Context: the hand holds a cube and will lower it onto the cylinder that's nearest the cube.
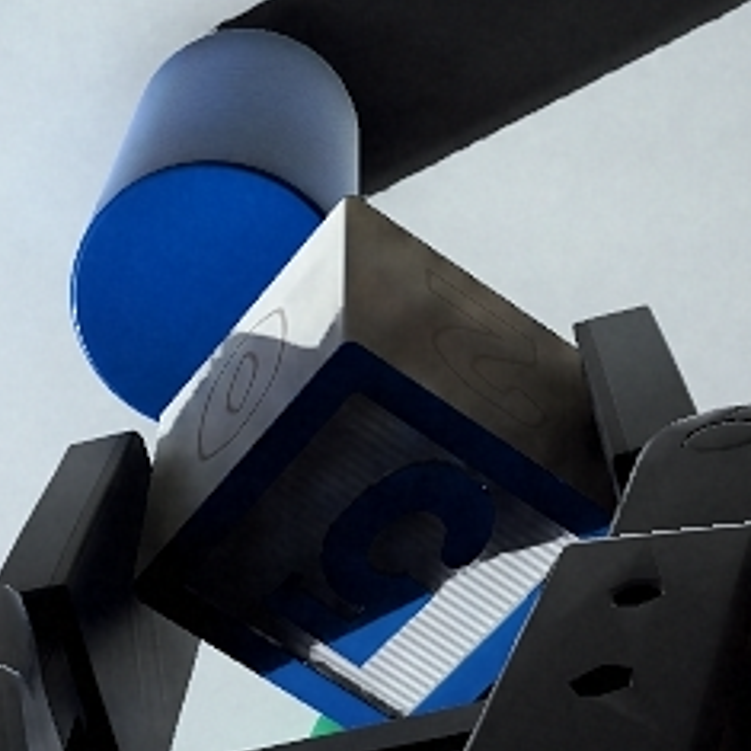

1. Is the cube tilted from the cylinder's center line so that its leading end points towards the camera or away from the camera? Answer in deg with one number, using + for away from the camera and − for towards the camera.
-5
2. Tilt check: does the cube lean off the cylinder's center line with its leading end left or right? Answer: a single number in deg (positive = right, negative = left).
-1
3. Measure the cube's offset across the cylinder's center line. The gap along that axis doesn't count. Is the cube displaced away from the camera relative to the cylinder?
Yes
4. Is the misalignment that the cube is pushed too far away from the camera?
Yes
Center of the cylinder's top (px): (212, 303)
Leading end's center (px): (375, 391)
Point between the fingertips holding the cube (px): (382, 471)
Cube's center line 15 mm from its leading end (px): (378, 472)
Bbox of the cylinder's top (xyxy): [69, 162, 356, 435]
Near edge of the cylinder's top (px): (220, 162)
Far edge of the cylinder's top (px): (205, 436)
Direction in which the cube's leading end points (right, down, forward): [0.06, -0.44, 0.90]
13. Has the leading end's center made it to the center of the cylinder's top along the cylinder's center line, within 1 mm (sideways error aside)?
No
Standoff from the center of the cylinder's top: 15.1 mm
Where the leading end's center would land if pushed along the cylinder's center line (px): (373, 333)
